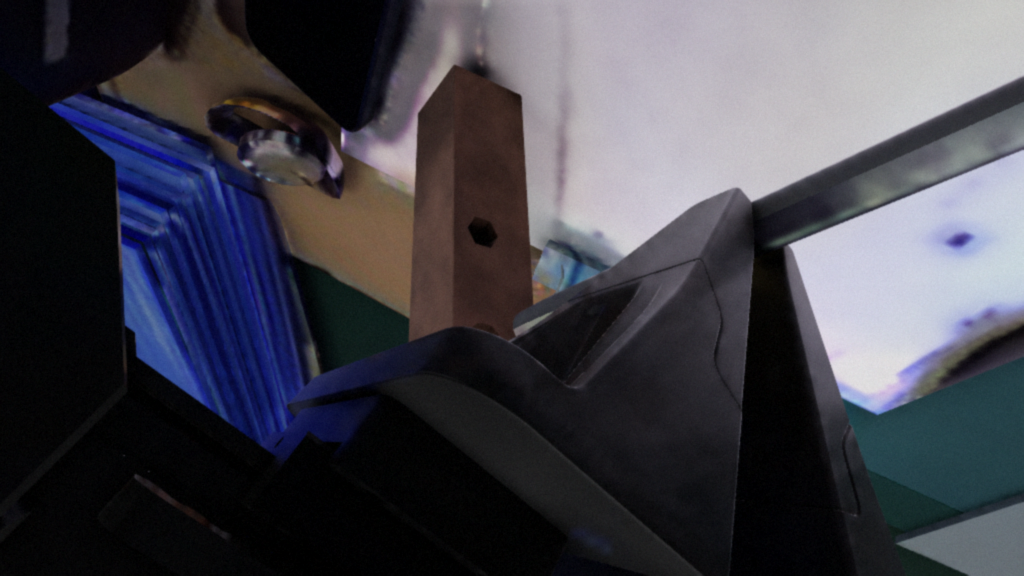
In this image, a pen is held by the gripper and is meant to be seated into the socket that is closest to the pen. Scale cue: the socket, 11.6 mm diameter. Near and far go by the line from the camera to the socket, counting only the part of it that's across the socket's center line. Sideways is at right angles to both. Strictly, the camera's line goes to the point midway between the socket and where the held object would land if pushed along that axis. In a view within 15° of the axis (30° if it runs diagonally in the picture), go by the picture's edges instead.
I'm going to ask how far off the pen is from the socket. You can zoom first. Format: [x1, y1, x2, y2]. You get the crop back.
[450, 290, 560, 400]
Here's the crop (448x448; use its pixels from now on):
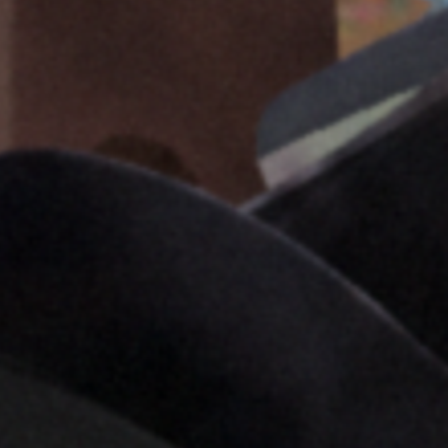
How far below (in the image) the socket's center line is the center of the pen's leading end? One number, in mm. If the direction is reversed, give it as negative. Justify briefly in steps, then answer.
Leading end at [303, 161], socket at [142, 210]
Gap along the axis ≈ 17.6 mm
Pushed straight in, it lands at [163, 238]
Its miss has a component of 34.2 px down in the image
Scale that way ≈ 14.0 px/mm
Offset = 34.2 / 14.0 = 2.4 mm
So: 2.4
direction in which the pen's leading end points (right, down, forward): [-0.58, 0.31, 0.75]
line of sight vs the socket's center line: 37 degrees
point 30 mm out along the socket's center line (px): [395, 66]
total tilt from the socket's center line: 3 degrees
